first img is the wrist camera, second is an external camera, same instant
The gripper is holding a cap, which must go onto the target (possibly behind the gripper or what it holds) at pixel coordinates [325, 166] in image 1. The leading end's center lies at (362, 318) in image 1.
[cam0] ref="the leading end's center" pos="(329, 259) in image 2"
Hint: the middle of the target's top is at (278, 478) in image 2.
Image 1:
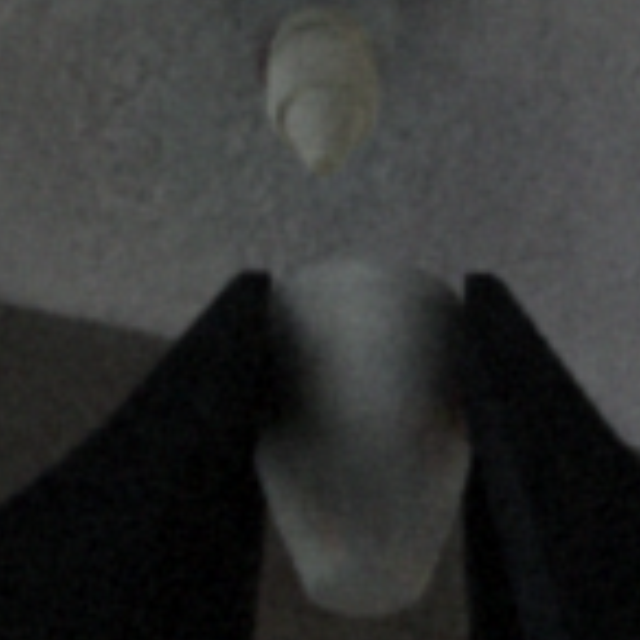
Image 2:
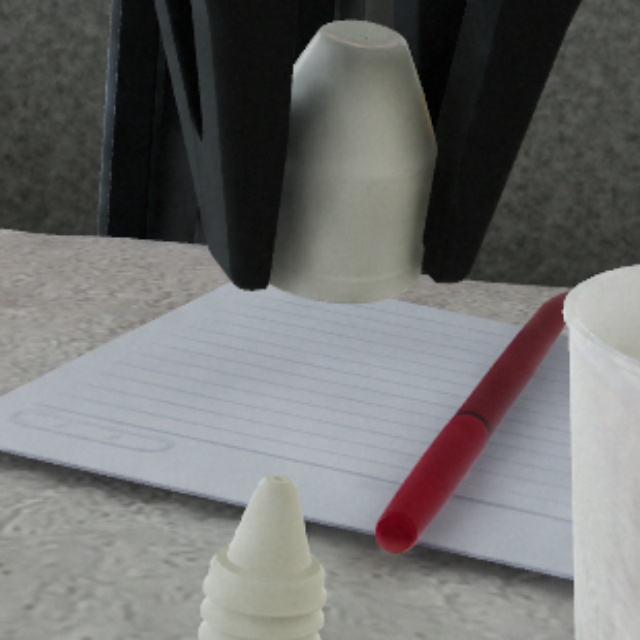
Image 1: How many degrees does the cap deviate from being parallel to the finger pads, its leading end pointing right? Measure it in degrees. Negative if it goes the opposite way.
-2
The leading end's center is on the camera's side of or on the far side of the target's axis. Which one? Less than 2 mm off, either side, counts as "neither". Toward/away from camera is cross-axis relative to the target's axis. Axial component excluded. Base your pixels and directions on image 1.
neither
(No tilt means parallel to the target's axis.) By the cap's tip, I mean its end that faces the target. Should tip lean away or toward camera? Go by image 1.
away
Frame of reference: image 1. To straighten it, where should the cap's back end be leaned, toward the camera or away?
It should be leaned toward the camera.
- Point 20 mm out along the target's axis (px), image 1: (323, 287)
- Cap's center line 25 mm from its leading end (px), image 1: (365, 588)
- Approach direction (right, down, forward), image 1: [-0.05, -0.50, 0.86]
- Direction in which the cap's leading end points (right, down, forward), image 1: [-0.04, -0.68, 0.73]
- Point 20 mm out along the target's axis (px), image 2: (293, 302)
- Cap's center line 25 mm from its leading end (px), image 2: (362, 42)
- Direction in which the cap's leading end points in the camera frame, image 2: [-0.17, 0.86, 0.49]
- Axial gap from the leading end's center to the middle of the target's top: 24.8 mm
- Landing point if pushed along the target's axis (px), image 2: (310, 477)
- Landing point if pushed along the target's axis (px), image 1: (358, 163)
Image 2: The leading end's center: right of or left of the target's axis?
Right
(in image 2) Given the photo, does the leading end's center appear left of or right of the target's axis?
Right
